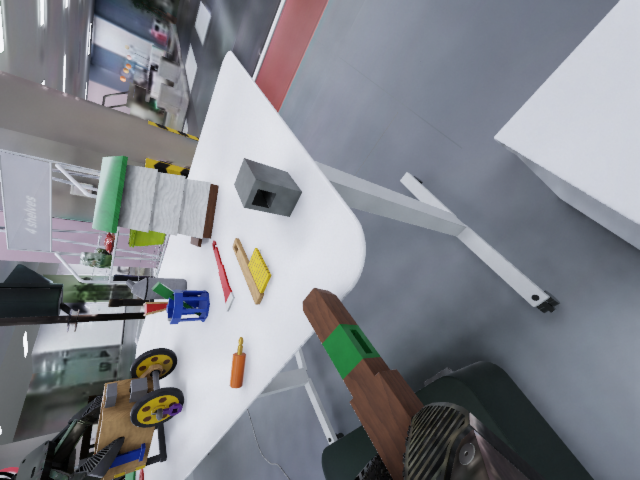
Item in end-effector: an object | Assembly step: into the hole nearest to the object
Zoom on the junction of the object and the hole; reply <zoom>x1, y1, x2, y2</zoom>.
<zoom>200, 160, 440, 400</zoom>
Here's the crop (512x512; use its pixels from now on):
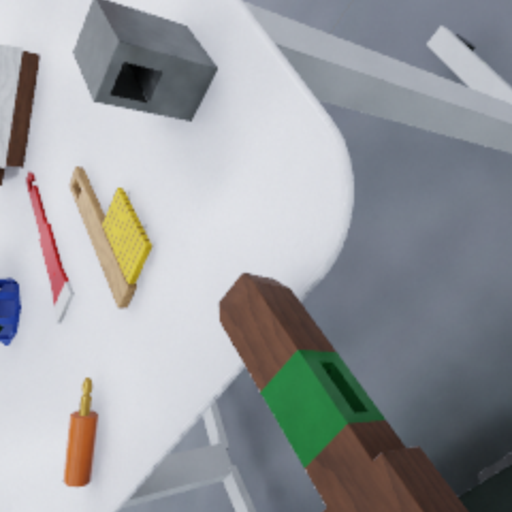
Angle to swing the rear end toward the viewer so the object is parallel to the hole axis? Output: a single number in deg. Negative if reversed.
-1.5
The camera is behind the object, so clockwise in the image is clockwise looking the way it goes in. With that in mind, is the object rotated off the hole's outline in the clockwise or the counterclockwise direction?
It's rotated off in the clockwise direction.
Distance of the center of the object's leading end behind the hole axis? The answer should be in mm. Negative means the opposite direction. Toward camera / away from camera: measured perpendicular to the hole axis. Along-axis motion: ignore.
-0.2
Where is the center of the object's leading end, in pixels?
[246, 290]
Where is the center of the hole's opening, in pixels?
[136, 83]
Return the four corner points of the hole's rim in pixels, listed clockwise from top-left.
[123, 61], [163, 71], [148, 103], [109, 94]
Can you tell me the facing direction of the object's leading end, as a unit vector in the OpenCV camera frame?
[-0.48, -0.58, 0.66]
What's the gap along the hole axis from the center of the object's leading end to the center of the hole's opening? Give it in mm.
116.3 mm
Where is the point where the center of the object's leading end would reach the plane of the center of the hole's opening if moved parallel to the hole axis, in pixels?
[136, 83]
